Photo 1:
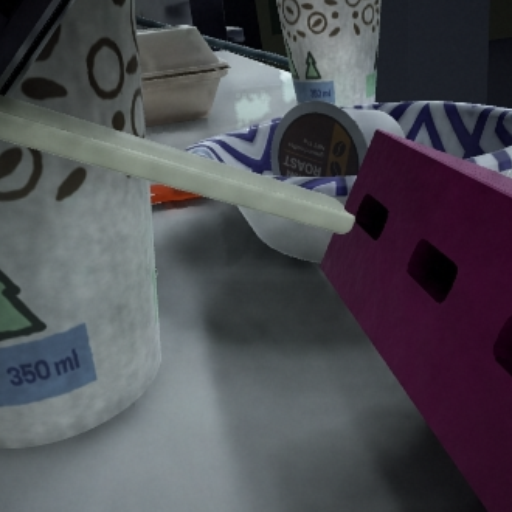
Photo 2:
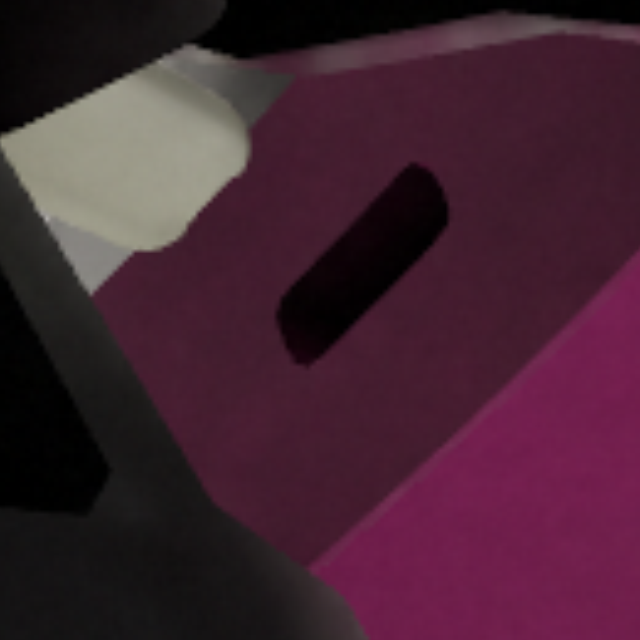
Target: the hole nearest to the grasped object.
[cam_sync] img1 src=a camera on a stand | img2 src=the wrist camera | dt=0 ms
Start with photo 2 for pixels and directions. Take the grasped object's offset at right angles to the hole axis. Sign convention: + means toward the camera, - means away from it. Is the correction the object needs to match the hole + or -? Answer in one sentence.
The correction is -.
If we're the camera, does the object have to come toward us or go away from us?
away from us
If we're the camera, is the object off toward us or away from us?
toward us
